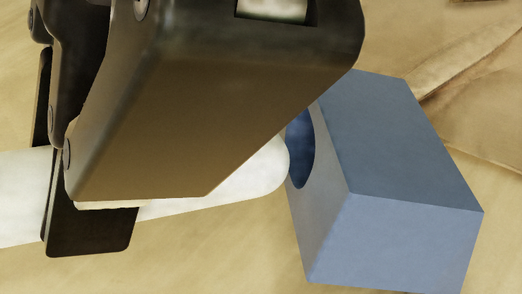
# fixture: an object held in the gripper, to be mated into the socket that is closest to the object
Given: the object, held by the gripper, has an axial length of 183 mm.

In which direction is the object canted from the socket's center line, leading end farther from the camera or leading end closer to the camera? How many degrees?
Farther, 5 degrees
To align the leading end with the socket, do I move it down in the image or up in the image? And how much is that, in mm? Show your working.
Leading end at [284, 149], socket at [298, 142]
Gap along the axis ≈ 4.6 mm
Pushed straight in, it lands at [298, 151]
Its miss has a component of 8.9 px down in the image
Scale that way ≈ 3.15 px/mm
Offset = 8.9 / 3.15 = 2.8 mm
Answer: Up, 2.8 mm
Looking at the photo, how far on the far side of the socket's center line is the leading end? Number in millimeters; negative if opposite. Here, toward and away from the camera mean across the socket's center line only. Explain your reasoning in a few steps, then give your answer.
Leading end at [284, 149], socket at [298, 142]
Gap along the axis ≈ 4.6 mm
Pushed straight in, it lands at [298, 151]
Its miss has a component of 1.0 px closer to the camera
Scale that way ≈ 1.03 px/mm
Offset = 1.0 / 1.03 = 1.0 mm
Answer: -1.0
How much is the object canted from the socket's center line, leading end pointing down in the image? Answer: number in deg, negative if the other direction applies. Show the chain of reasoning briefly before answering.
Leading end at [284, 149]
50 mm back along its center line: [124, 178]
If it were straight, that would be at [123, 123]
The difference has a component of 53.1 px down in the image
At about 3.47 px/mm, that's 53.1 / 3.47 = 15.3 mm
Its back end leans asin(15.3 / 50) = 18° that way, so its leading end points up in the image
Answer: -18
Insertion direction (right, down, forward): [0.95, 0.15, 0.27]
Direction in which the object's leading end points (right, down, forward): [0.93, -0.16, 0.33]
